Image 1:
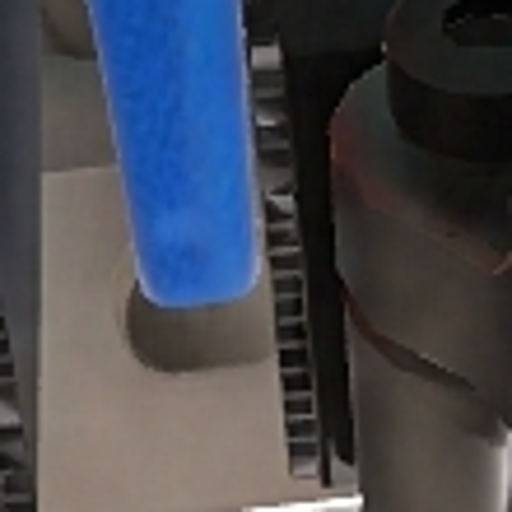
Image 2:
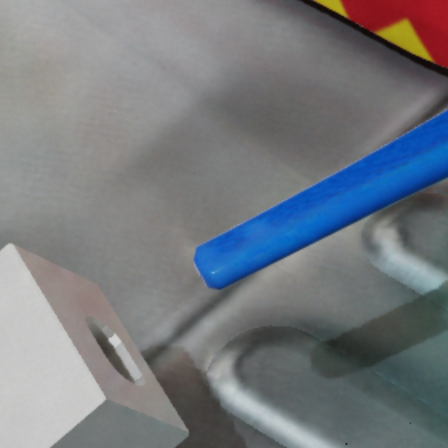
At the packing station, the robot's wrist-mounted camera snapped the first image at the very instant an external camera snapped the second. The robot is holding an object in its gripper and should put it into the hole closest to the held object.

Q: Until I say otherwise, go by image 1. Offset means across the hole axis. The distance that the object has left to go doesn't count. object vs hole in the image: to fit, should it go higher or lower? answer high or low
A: high
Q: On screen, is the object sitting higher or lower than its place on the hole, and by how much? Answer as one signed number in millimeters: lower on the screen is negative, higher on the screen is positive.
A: -0.7 mm
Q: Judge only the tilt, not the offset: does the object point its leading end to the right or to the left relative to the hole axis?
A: right
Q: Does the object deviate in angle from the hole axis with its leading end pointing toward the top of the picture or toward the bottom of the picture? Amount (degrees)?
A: down, 26°
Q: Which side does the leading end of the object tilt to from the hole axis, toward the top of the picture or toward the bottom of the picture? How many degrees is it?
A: down, 26°
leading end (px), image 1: x=200, y=281
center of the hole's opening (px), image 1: x=206, y=295
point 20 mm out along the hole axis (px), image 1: x=203, y=273
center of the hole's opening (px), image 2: x=115, y=351
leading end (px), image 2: x=200, y=273
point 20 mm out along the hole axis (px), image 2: x=199, y=278
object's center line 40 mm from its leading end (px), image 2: x=398, y=168
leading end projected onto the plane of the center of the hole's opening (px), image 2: x=112, y=348
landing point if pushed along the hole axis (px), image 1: x=204, y=304
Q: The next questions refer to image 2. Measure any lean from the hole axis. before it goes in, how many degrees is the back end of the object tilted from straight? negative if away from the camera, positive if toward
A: -23°
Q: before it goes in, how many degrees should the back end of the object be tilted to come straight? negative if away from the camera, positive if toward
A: +23°
